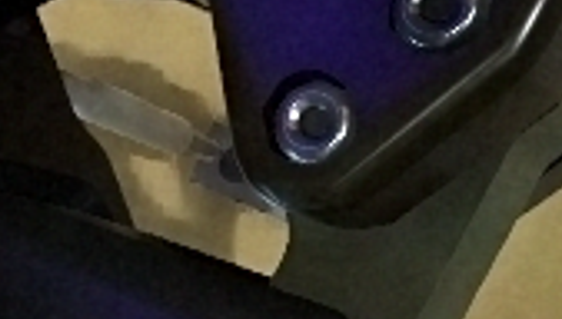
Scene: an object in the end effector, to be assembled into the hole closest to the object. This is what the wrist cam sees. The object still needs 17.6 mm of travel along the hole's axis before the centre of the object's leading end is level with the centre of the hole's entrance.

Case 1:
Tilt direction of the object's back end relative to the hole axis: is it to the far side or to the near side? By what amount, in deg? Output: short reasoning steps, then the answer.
Leading end at [220, 155]
50 mm back along its center line: [108, 107]
If it were straight, that would be at [134, 116]
The difference has a component of 28.9 px to the far side
At about 4.18 px/mm, that's 28.9 / 4.18 = 6.9 mm
Its back end leans asin(6.9 / 50) = 8° that way, so its leading end points to the near side
=> Far side, 8°

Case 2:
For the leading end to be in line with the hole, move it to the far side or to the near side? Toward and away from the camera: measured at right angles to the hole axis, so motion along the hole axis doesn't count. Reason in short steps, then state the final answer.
Leading end at [220, 155], hole at [236, 164]
Gap along the axis ≈ 17.6 mm
Pushed straight in, it lands at [244, 165]
Its miss has a component of 7.8 px to the near side
Scale that way ≈ 3.56 px/mm
Offset = 7.8 / 3.56 = 2.2 mm
=> Far side
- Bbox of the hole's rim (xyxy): [218, 146, 253, 182]
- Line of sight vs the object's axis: 30°
